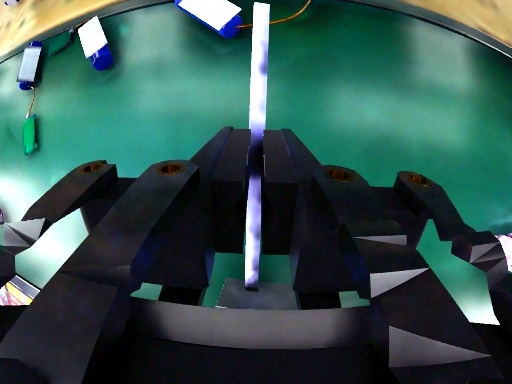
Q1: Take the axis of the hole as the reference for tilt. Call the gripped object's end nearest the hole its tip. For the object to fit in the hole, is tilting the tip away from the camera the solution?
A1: Yes

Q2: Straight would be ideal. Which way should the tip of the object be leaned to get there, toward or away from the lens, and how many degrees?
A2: Away from the lens, 4°

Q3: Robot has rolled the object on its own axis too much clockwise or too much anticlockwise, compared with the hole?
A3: anticlockwise

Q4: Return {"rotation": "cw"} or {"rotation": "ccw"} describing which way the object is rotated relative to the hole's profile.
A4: {"rotation": "ccw"}

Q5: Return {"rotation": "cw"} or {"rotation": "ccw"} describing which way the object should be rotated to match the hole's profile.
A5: {"rotation": "cw"}
